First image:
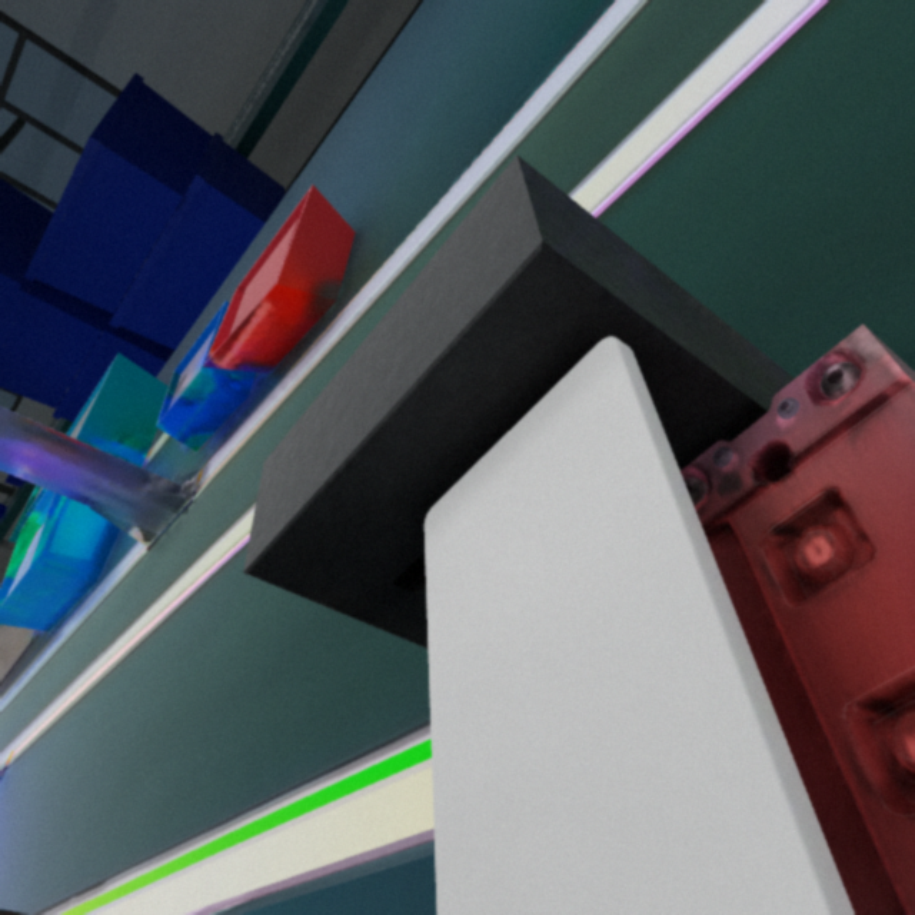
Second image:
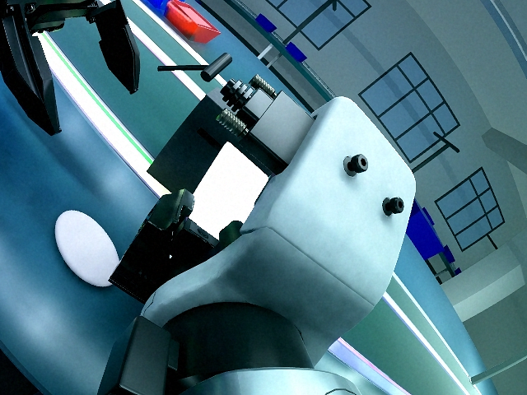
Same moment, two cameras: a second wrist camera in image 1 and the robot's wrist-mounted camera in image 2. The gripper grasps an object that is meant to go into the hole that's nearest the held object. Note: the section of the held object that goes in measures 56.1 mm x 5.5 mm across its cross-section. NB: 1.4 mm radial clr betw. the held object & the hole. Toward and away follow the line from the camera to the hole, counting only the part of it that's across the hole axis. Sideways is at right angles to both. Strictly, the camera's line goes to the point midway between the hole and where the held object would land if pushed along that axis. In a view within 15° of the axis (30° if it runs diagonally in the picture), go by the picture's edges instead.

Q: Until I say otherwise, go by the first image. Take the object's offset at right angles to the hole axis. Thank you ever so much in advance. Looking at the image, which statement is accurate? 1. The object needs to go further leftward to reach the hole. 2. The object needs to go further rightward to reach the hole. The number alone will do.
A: 1
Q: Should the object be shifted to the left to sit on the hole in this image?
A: Yes
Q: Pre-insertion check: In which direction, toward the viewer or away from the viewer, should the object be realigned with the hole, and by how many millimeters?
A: Away from the viewer, 30 mm
